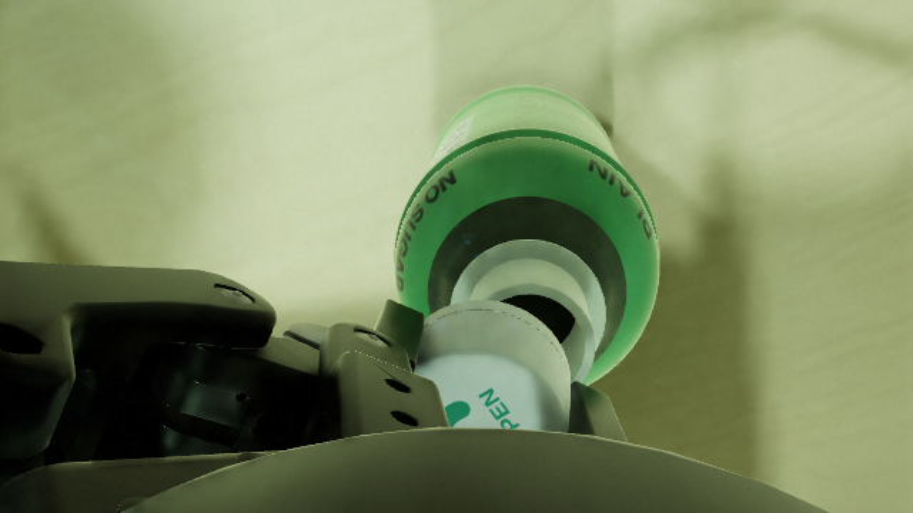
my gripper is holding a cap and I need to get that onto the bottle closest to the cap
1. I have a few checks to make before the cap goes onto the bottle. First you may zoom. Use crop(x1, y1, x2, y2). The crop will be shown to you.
crop(290, 123, 680, 513)
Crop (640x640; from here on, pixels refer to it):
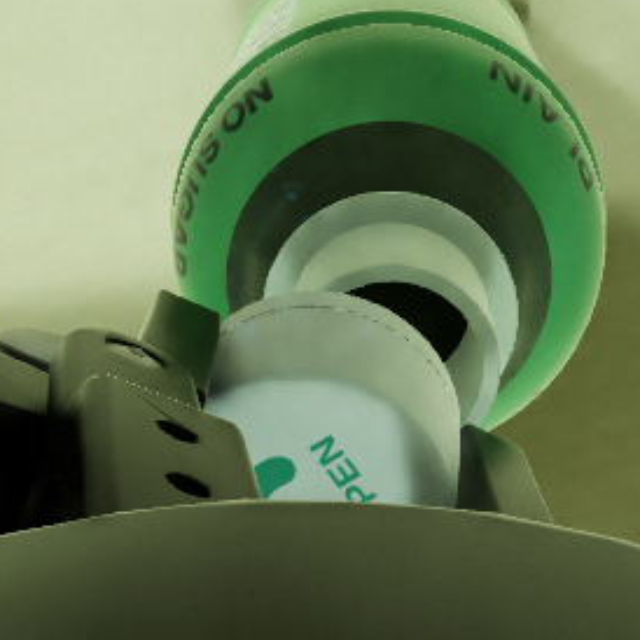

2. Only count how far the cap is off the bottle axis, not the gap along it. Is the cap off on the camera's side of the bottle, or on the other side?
the other side

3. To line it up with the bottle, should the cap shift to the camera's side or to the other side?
the camera's side

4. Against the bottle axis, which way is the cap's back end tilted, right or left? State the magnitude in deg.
2° left

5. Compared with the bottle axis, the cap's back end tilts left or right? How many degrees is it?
2° left

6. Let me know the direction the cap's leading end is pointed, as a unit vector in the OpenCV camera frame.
[0.10, -0.32, 0.94]

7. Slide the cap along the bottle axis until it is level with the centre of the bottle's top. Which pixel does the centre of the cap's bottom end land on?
(321, 379)

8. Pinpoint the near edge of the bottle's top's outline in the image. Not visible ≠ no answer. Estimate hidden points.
(394, 263)

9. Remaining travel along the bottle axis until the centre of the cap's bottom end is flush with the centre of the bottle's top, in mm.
14 mm

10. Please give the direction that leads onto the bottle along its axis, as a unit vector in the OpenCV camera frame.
[0.06, -0.25, 0.97]

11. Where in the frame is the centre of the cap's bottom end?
(317, 421)

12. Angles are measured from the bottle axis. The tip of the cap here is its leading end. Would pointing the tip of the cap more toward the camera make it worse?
Yes
